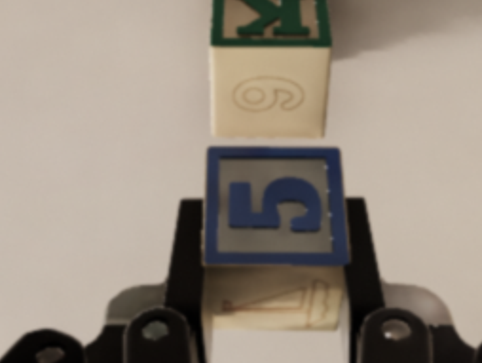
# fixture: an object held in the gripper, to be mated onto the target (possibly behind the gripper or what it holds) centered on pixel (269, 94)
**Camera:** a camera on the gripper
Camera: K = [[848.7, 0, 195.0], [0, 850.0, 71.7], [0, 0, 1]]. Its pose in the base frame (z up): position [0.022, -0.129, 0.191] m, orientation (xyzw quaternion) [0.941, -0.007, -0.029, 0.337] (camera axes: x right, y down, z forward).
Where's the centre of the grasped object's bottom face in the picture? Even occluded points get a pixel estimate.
[271, 183]
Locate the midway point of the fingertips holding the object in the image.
[273, 232]
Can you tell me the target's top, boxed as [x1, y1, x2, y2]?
[208, 45, 333, 140]
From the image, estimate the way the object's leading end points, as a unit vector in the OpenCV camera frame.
[0.04, -0.76, 0.65]
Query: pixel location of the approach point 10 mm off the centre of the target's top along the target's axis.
[270, 122]
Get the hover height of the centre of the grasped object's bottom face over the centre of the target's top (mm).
23.4 mm
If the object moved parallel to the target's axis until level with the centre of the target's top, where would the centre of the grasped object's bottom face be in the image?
[269, 116]
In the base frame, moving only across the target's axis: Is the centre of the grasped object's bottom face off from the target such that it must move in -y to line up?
no
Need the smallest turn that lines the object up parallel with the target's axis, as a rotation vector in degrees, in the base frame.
[-10, 0, 0]
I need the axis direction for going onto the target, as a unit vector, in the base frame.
[0.00, 0.00, -1.00]
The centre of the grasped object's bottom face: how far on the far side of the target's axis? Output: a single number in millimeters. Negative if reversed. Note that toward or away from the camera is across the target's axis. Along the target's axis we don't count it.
7.1
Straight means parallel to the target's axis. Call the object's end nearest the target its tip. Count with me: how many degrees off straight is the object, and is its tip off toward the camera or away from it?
10.3 degrees, toward the camera.
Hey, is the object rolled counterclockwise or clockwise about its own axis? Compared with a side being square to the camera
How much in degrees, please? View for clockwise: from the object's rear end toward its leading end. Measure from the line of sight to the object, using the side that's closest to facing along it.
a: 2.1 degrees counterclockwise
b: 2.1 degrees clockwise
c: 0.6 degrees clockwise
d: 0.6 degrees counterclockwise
b
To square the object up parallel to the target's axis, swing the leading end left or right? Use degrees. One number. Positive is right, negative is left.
0.0
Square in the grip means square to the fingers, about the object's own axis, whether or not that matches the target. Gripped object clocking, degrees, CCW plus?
-2.4°
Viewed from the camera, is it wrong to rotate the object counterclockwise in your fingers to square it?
No
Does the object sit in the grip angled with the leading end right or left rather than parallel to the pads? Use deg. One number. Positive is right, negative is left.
0.0
